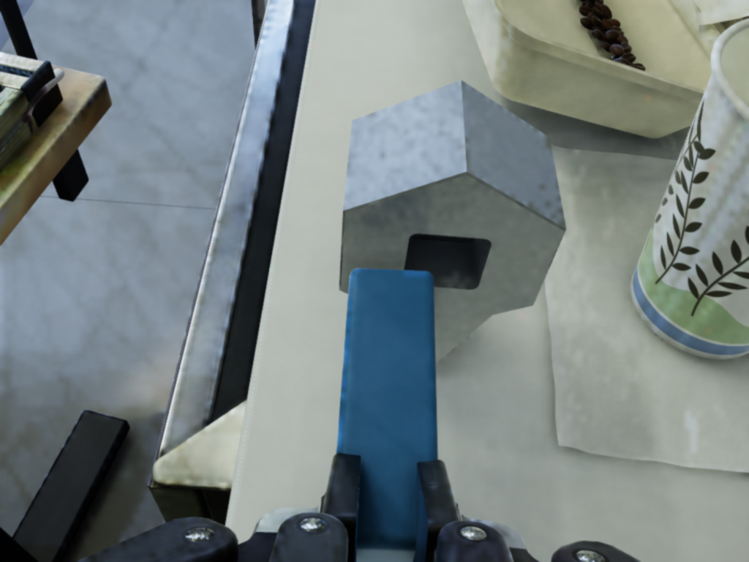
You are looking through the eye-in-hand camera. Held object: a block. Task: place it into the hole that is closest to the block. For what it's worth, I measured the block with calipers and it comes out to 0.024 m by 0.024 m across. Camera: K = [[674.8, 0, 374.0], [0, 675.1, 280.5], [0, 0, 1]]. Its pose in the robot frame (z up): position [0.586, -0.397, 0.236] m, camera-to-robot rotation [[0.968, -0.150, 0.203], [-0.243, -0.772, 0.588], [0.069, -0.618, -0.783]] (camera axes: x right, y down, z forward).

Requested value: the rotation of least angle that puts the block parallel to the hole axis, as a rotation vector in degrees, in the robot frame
[0, 0, 0]

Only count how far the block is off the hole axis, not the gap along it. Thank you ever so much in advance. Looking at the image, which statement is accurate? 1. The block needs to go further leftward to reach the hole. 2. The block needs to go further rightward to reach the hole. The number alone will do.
2

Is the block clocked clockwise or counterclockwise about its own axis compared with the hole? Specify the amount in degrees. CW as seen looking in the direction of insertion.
3 degrees counterclockwise

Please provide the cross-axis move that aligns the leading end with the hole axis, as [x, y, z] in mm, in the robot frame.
[16.5, -4.9, -3.1]

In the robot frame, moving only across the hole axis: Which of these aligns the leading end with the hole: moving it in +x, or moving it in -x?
+x

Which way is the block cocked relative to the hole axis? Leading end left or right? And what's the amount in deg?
0 degrees

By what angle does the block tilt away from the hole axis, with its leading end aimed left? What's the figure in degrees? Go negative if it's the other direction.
0

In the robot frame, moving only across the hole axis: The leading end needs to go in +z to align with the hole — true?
no

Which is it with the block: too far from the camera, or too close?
Too close to the camera, 5 mm.

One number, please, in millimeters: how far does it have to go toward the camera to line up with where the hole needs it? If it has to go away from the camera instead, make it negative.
-5 mm

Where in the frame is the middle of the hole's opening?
(445, 262)

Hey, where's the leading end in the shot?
(390, 291)

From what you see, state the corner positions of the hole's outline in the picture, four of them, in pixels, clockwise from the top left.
(410, 232), (493, 239), (477, 290), (401, 284)

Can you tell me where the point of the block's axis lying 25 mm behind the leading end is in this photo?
(388, 363)

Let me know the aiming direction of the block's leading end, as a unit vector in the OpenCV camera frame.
[0.04, -0.78, 0.62]

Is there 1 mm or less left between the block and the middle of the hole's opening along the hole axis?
no

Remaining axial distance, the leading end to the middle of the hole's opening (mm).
15 mm

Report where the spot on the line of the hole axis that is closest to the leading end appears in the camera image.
(446, 302)

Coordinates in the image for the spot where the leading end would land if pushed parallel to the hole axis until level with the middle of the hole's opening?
(391, 252)
